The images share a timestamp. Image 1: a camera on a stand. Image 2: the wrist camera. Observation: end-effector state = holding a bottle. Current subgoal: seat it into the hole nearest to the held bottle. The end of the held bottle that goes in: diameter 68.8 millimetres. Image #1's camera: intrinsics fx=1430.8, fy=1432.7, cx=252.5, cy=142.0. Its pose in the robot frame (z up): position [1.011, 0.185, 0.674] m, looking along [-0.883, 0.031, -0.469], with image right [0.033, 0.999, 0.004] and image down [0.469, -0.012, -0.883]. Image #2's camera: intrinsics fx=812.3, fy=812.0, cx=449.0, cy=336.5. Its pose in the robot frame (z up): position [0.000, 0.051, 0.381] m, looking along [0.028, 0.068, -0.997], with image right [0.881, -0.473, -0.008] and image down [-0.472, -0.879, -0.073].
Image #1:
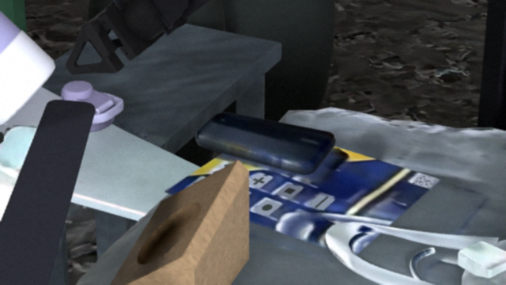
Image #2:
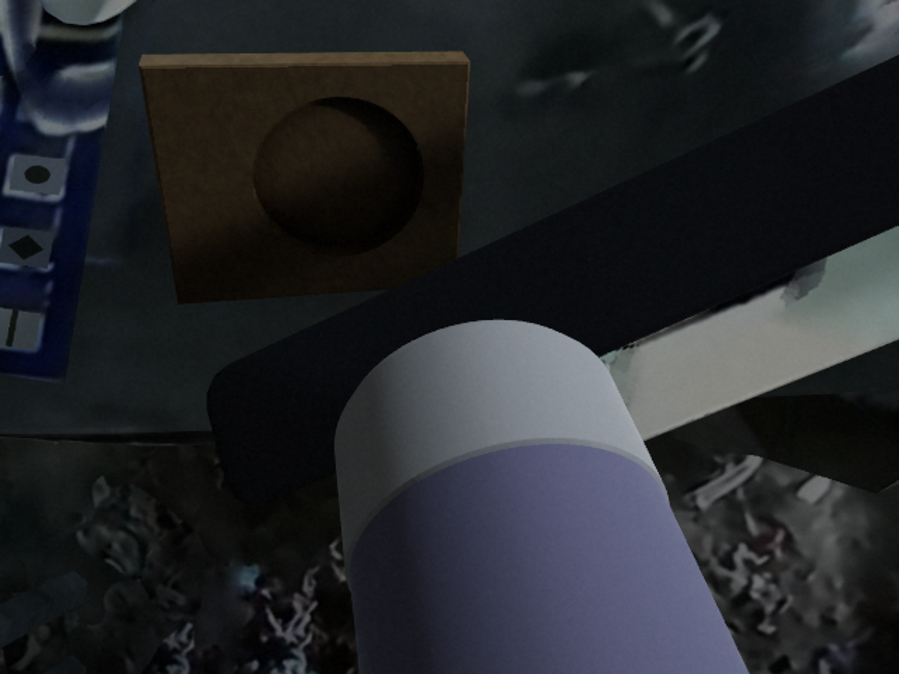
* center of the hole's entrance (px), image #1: (168, 233)
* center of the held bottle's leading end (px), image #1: (28, 97)
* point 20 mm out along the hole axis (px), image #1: (152, 216)
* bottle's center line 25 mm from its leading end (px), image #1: (4, 74)
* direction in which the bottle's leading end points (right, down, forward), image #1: [0.70, 0.68, 0.20]
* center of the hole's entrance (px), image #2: (340, 181)
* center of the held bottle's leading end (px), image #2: (473, 417)
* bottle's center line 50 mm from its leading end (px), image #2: (523, 596)
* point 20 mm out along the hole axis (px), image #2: (345, 202)
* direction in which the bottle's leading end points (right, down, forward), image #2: [-0.18, -0.65, 0.74]
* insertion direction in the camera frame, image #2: [-0.21, -0.56, 0.80]
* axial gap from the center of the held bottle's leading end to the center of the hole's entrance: 16.49 cm
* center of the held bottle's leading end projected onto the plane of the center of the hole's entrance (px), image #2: (377, 157)
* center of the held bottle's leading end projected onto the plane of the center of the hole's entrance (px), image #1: (168, 241)
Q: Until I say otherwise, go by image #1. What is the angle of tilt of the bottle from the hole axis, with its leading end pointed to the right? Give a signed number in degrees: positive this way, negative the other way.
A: 3
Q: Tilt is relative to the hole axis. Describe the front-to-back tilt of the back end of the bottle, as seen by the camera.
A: Leaning away from the camera
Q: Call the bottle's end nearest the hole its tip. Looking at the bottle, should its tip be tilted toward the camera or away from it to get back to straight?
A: away
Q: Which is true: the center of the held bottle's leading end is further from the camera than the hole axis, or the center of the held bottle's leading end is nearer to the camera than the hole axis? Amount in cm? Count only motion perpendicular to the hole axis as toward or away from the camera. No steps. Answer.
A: nearer, 1.78 cm
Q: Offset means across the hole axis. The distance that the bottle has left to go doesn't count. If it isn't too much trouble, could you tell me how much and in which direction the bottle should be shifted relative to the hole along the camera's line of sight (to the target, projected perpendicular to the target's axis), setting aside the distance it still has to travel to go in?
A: 17.8 mm away from the camera
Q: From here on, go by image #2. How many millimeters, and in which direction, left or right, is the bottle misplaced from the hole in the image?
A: 17.7 mm, right
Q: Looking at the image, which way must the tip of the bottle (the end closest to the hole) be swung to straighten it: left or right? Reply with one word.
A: left
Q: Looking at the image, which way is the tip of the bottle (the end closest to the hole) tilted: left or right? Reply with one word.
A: right
